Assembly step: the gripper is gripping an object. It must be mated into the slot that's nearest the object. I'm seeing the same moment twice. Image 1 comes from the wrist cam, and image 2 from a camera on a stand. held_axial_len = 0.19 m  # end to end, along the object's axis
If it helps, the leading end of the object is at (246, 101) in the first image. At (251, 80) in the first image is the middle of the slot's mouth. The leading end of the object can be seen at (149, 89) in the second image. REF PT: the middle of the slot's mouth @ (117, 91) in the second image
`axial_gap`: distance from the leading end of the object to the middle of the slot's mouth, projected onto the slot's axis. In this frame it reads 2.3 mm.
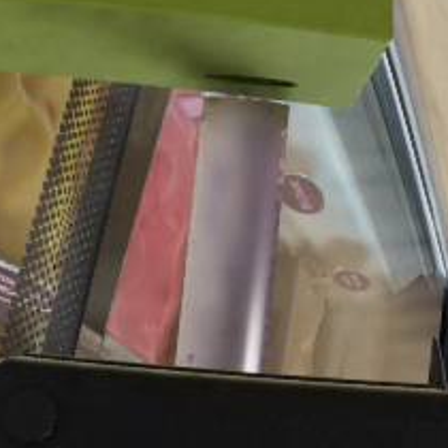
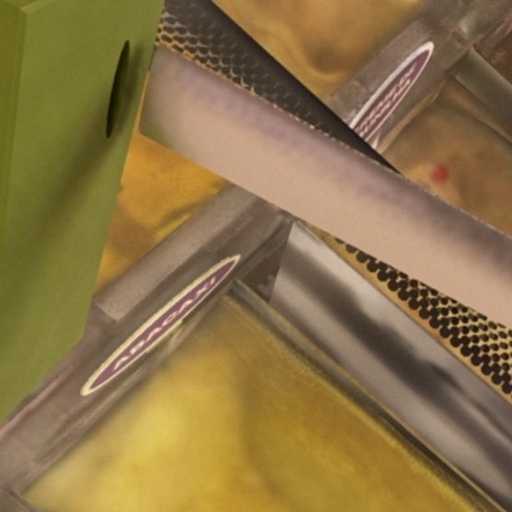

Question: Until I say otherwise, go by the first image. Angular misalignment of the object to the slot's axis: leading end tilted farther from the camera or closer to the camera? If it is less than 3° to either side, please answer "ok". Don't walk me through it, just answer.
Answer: closer
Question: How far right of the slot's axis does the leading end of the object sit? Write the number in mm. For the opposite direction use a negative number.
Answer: -0.6
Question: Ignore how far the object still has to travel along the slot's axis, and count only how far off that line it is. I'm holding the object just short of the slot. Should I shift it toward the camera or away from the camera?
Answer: I should shift it toward the camera.
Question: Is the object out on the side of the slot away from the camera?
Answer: Yes
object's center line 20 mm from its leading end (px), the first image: (236, 204)
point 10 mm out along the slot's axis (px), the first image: (246, 131)
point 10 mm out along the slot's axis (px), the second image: (179, 129)
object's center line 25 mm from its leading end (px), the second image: (300, 171)
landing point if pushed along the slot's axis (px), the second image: (135, 80)
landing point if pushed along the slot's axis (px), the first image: (247, 90)
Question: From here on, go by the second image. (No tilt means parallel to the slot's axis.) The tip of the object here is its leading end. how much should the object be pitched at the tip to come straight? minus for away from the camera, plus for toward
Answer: -4°
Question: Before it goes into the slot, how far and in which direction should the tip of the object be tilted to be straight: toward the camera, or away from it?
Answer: 4° away from the camera
